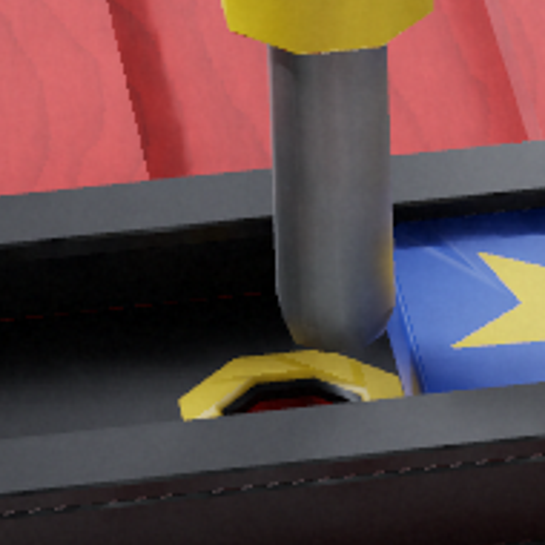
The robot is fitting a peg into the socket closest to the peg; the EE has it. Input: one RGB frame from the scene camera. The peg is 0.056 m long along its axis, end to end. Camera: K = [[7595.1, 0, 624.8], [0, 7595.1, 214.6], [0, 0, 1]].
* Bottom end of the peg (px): (337, 331)
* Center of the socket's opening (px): (295, 413)
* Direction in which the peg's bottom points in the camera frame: [0.01, 0.86, 0.51]
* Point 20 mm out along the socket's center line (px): (286, 203)
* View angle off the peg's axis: 58 degrees
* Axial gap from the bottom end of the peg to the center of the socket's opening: 9.7 mm
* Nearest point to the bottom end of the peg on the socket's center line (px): (290, 312)
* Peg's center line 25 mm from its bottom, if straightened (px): (326, 62)
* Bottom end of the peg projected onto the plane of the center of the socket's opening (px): (340, 431)
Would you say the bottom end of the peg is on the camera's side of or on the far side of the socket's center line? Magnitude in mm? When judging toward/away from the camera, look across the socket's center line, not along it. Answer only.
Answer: Camera's side, 3.0 mm
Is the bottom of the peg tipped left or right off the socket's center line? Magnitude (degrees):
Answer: 0 degrees
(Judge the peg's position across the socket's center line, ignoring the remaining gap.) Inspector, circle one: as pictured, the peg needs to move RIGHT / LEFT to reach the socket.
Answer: Left
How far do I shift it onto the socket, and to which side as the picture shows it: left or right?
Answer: 3.6 mm to the left
